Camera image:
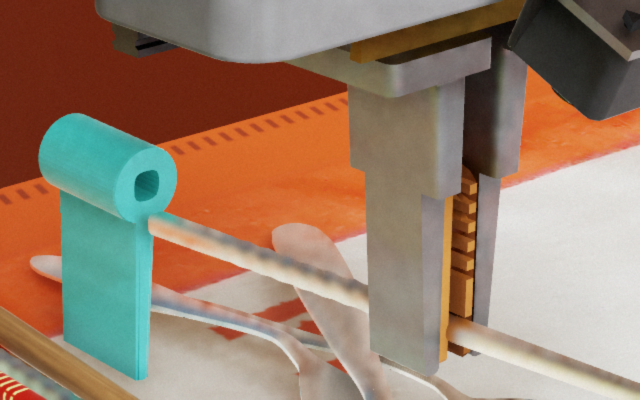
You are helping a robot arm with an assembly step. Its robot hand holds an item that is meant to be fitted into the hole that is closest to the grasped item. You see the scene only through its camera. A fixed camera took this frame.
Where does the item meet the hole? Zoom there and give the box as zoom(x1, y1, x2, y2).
zoom(100, 120, 260, 280)
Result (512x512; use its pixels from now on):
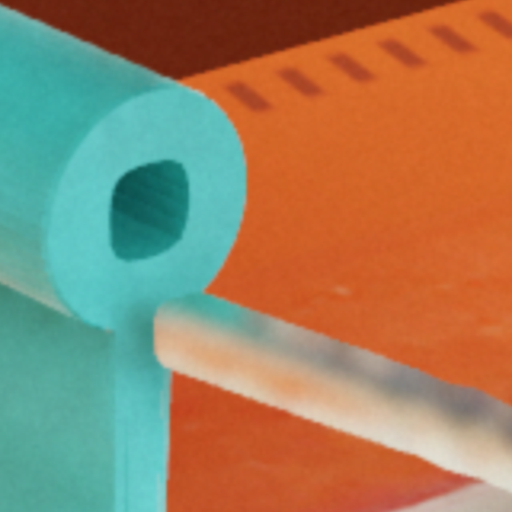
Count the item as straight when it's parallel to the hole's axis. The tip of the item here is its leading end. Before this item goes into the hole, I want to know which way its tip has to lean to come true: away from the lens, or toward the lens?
Toward the lens
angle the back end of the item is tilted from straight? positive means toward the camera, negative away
+3°
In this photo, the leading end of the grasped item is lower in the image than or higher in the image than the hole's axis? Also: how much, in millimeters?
lower, 6.7 mm
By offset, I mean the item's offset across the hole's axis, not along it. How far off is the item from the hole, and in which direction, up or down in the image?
6.7 mm down
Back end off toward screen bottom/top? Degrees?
Toward screen top, 4°
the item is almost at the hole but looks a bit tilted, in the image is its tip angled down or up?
its tip is angled down.
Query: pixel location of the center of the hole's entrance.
(148, 210)
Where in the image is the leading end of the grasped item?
(177, 327)
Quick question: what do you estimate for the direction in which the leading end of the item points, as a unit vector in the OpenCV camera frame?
[-0.68, -0.22, 0.70]
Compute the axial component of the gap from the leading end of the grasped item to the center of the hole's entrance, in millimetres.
5.4 mm
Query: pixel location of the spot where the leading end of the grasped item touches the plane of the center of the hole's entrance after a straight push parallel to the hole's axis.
(130, 304)
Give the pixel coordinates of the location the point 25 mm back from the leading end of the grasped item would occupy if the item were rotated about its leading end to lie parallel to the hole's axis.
(407, 436)
